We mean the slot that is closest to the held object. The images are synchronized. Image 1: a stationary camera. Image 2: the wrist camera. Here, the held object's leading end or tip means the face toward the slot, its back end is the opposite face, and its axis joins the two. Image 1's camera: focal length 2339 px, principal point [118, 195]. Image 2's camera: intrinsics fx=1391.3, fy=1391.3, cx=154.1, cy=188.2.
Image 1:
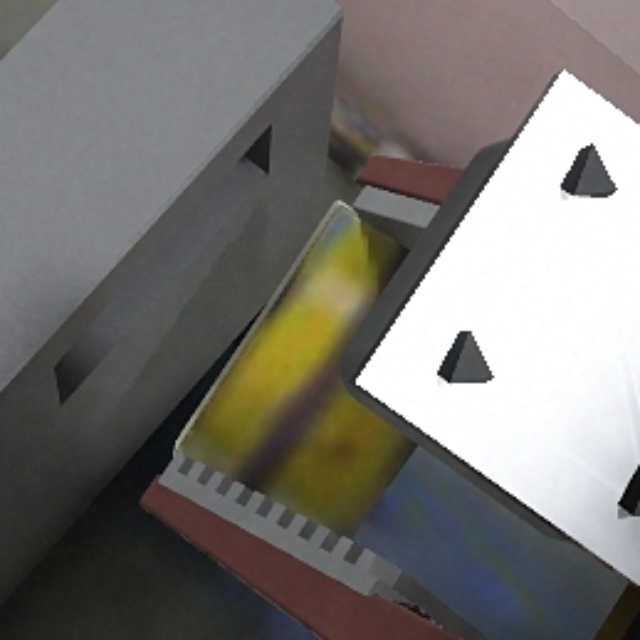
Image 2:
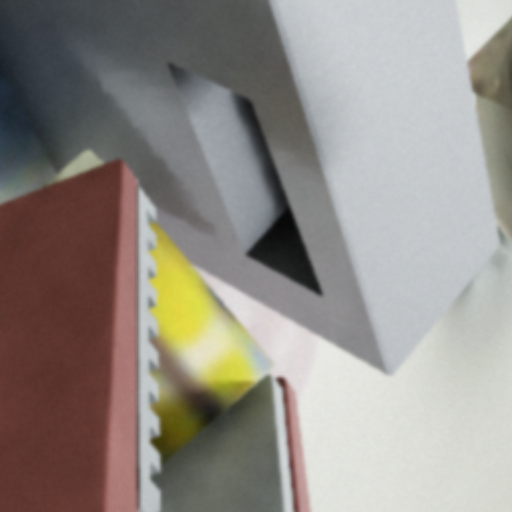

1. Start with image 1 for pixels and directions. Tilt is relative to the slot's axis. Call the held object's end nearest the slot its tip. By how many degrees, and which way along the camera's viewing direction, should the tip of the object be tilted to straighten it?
16.3° away from the camera
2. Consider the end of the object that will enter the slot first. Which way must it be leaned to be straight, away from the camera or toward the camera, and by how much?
Away from the camera, 16.3°
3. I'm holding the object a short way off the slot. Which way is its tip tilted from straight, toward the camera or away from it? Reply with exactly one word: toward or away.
toward
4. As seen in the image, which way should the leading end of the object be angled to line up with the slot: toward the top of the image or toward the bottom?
top
